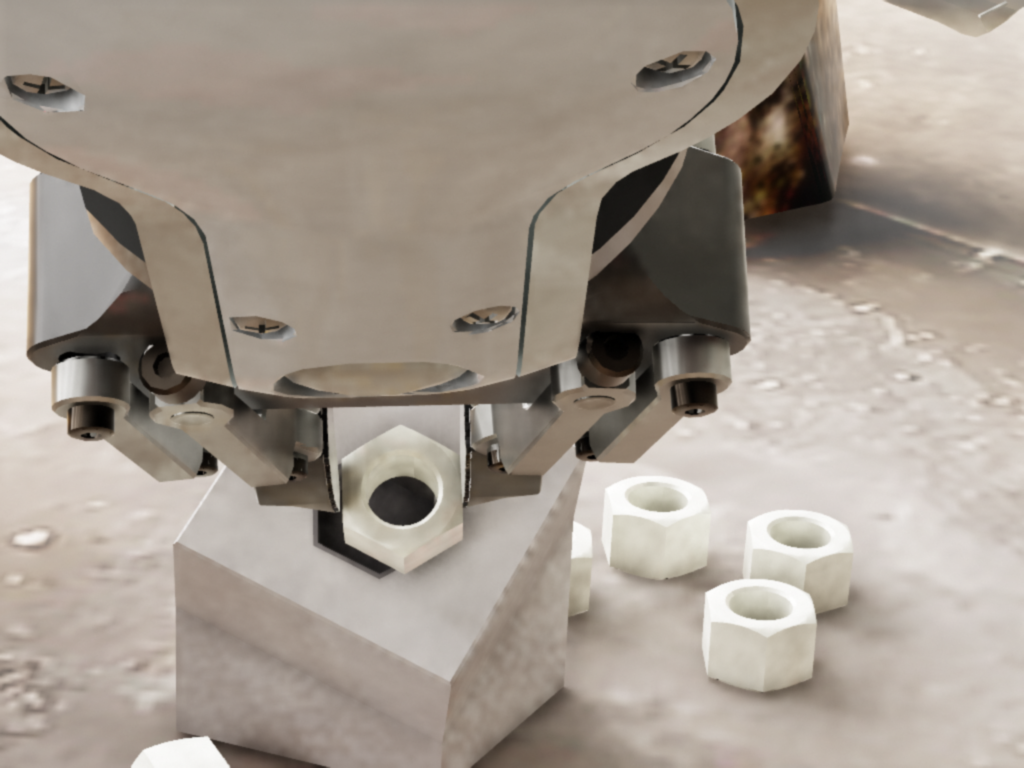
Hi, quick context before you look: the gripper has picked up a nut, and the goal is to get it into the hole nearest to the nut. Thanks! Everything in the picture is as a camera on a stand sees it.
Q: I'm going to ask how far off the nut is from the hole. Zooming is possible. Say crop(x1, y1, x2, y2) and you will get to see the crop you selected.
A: crop(280, 380, 560, 660)
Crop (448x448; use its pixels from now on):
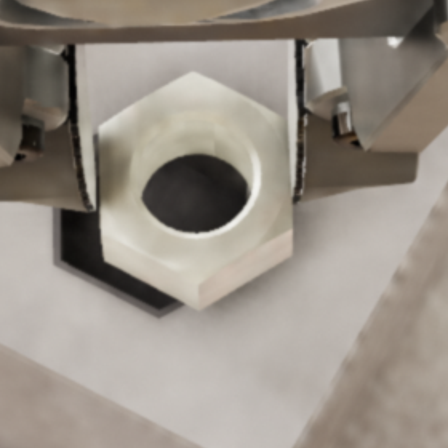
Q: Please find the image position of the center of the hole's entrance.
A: (156, 210)
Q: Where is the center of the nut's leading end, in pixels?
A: (197, 209)
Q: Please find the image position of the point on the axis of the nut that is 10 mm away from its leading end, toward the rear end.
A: (195, 184)
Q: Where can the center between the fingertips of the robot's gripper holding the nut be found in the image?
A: (192, 185)
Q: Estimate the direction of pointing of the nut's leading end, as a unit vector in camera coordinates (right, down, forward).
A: [-0.02, 0.29, 0.96]
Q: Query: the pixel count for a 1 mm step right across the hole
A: 9.5
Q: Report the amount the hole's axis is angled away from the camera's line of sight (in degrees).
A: 27 degrees
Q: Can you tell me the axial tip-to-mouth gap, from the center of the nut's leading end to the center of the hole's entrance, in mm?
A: 4 mm
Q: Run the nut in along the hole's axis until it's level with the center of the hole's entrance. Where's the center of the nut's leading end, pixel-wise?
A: (195, 226)
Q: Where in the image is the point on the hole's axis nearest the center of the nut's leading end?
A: (158, 192)
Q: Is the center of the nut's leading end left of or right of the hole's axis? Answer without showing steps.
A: Right
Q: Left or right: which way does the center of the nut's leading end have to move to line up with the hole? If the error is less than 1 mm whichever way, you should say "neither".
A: Left
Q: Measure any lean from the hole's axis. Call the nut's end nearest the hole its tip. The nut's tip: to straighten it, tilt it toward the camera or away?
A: Toward, by 13°.
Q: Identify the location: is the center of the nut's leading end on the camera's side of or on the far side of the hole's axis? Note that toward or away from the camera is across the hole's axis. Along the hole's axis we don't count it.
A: Camera's side
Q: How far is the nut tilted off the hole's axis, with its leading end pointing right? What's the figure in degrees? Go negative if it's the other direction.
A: 2
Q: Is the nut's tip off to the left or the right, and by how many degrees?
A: The right, 2°
